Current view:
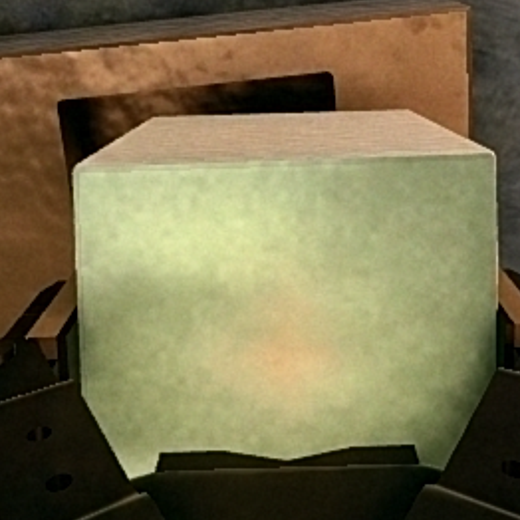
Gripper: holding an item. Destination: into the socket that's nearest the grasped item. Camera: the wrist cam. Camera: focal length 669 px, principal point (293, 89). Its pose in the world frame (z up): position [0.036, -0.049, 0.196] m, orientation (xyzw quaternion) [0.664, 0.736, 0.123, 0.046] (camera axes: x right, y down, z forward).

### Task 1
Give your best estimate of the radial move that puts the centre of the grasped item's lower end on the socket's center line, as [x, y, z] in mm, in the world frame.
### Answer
[-1.1, -19.9, 0.0]
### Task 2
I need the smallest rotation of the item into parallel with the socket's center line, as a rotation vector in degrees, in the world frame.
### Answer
[-6, 11, 0]
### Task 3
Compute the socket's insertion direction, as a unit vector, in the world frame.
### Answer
[0.00, 0.00, -1.00]
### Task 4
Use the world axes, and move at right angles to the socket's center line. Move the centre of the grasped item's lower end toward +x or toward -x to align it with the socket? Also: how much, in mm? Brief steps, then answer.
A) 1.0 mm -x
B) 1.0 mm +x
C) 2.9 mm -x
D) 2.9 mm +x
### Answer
Move to the right ≈ -19.5 mm, along [-0.16, 0.99, 0.00]
Move further from the camera ≈ -4.2 mm, along [0.99, 0.16, 0.00]
x: -19.5 × -0.16 + -4.2 × 0.99 = -1.0 mm
=> A
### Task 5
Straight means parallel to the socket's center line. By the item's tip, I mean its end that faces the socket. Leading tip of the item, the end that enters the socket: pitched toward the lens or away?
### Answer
Away
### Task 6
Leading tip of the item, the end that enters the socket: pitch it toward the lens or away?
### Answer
Toward the lens
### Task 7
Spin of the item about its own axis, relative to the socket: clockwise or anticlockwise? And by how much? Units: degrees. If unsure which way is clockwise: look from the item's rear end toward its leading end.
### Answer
4 degrees clockwise
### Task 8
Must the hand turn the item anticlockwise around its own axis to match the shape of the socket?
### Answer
yes
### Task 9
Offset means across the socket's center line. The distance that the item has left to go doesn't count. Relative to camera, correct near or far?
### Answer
Near
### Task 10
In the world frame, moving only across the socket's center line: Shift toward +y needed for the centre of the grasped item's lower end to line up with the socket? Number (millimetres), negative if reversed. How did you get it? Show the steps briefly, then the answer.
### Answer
Move to the right ≈ -19.5 mm, along [-0.16, 0.99, 0.00]
Move further from the camera ≈ -4.2 mm, along [0.99, 0.16, 0.00]
y: -19.5 × 0.99 + -4.2 × 0.16 = -20.0 mm
=> -20.0
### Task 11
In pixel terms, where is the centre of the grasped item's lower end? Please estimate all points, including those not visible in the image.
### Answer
(283, 244)
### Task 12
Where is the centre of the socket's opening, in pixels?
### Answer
(211, 215)
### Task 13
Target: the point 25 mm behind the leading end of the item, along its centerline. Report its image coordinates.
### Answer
(284, 274)
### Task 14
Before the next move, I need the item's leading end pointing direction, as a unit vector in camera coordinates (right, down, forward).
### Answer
[-0.02, -0.05, 1.00]
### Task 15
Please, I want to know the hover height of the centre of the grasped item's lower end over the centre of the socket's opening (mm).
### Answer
12.8
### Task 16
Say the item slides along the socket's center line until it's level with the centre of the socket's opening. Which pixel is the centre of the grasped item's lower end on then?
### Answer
(279, 223)
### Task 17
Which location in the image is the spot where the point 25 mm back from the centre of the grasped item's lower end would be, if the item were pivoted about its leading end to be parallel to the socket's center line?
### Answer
(292, 293)
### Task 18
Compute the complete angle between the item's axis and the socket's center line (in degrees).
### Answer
12
